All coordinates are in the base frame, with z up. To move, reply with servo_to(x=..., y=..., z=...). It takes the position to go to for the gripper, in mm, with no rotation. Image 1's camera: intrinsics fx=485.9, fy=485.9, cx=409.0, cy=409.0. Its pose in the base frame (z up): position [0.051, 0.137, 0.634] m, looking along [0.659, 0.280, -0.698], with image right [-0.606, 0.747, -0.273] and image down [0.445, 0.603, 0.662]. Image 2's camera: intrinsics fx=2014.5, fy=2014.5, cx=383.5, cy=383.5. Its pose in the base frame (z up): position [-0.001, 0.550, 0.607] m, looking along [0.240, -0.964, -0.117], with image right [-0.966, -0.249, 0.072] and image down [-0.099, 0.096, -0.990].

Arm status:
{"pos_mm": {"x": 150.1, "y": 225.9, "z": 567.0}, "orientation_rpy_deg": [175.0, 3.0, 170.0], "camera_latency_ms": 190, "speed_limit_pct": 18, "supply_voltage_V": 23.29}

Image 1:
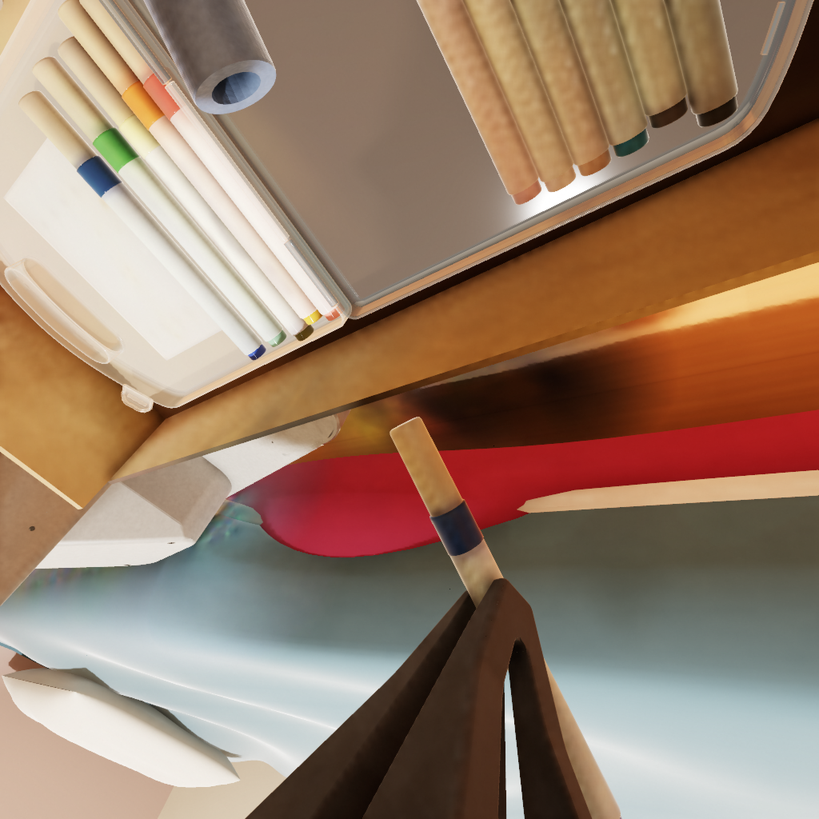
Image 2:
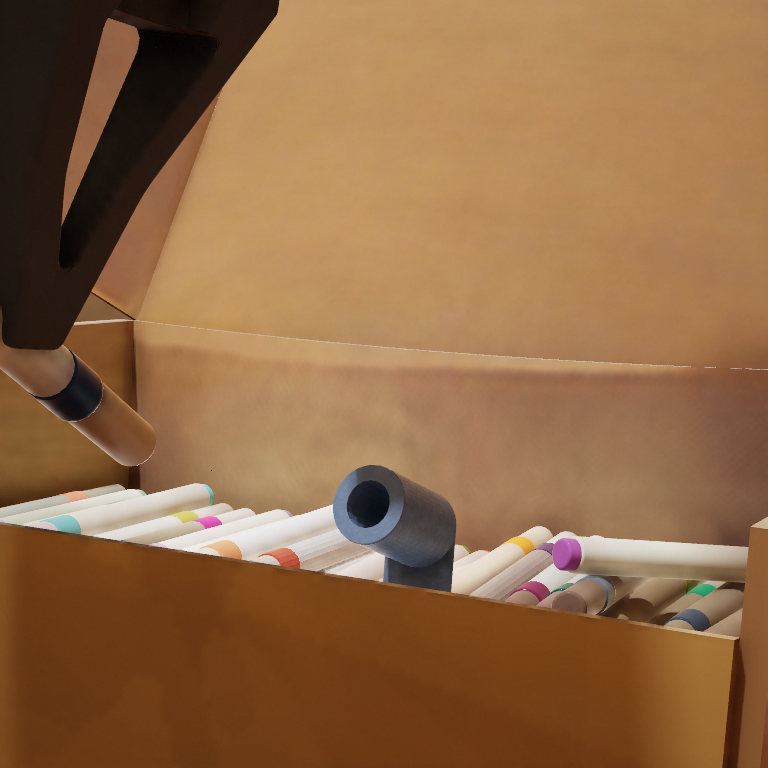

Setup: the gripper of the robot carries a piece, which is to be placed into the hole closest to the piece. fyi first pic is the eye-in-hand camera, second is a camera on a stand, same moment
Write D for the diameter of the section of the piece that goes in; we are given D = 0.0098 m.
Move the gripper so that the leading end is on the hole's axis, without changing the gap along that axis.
servo_to(x=145.6, y=224.4, z=574.9)
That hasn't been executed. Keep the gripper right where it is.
servo_to(x=150.1, y=225.9, z=567.0)
